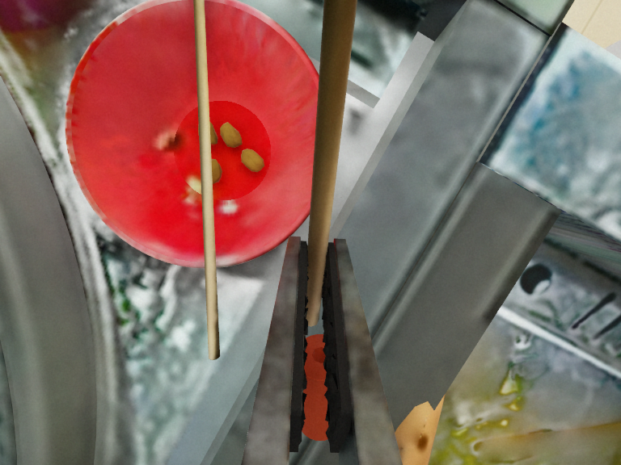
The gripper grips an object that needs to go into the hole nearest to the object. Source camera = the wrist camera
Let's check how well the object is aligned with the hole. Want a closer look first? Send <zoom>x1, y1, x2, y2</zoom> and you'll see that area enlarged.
<zoom>240, 250, 380, 390</zoom>
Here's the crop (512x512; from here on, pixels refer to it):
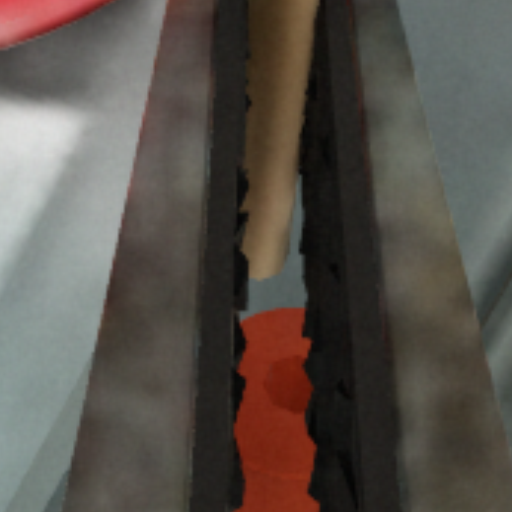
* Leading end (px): (258, 260)
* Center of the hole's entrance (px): (296, 383)
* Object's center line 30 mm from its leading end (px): (275, 75)
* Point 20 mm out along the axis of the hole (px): (301, 251)
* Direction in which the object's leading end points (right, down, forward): [-0.05, 0.79, 0.61]
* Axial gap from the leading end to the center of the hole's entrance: 11 mm
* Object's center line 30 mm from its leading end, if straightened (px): (259, 38)
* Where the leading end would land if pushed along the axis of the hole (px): (257, 331)
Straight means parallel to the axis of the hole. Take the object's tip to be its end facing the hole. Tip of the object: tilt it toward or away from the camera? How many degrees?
Toward, 10.7°
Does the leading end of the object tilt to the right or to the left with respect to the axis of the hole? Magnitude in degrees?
Left, 3.3°
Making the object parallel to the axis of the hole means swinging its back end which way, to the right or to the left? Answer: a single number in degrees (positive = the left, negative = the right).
+3.3
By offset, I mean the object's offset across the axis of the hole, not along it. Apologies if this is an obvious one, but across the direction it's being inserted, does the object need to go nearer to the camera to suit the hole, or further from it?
nearer
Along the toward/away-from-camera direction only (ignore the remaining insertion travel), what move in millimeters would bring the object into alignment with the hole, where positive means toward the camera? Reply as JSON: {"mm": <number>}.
{"mm": 7}
